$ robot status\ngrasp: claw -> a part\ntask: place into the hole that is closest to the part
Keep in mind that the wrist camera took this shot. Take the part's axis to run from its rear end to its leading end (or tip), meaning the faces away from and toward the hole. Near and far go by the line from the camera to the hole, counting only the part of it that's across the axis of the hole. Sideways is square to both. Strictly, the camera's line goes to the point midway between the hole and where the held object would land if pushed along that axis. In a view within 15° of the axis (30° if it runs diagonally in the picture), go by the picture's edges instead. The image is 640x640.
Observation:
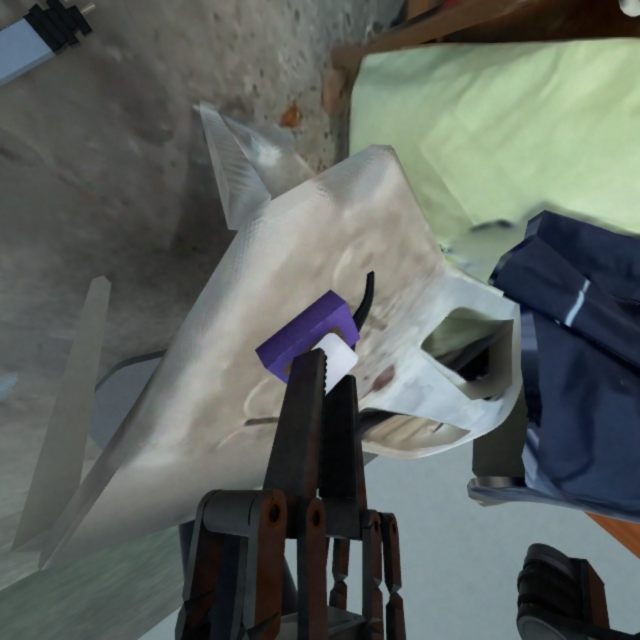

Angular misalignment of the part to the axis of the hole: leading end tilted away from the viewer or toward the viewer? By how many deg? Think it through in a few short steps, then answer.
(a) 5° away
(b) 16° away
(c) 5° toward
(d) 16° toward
If it were straight, the part would be seen about 58° from end-on
It's seen about 42° from end-on
Its rear end leans 58 - 42 = 16° toward the viewer, so its leading end points away from the viewer
Final answer: b
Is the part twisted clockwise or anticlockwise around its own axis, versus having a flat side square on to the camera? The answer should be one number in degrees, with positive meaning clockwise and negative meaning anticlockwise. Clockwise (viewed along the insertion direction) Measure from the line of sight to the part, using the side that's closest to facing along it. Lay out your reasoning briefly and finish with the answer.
Across its leading end, its midline runs from (299, 380) to (339, 339)
Square to the camera, that would run from (297, 378) to (341, 342)
So it's rolled about 9° anticlockwise
Final answer: -9
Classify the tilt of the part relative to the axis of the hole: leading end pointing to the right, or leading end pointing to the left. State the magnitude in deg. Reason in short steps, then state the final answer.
Leading end at (319, 360)
10 mm back along its center line: (326, 368)
If it were straight, that would be at (328, 370)
The difference has a component of 0.2 px to the left
At about 1.56 px/mm, that's 0.2 / 1.56 = 0.1 mm
Its rear end leans asin(0.1 / 10) = 1° that way, so its leading end points to the right
Final answer: 1° right
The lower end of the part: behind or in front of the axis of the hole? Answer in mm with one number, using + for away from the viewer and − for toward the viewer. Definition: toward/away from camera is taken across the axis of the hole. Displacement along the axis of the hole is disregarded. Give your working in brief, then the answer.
Leading end at (319, 360), hole at (317, 356)
Gap along the axis ≈ 5.9 mm
Pushed straight in, it lands at (315, 354)
Its miss has a component of 3.0 px toward the viewer
Scale that way ≈ 0.8 px/mm
Offset = 3.0 / 0.8 = 3.8 mm
Final answer: -3.8
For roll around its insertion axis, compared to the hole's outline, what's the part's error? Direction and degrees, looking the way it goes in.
Counterclockwise 9°
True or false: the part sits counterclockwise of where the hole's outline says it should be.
True.
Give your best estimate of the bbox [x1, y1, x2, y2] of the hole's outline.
[286, 328, 344, 382]
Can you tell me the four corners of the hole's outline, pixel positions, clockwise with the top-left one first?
(286, 368), (334, 328), (344, 347), (302, 382)
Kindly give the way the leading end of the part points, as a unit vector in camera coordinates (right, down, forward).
[-0.42, -0.38, 0.83]
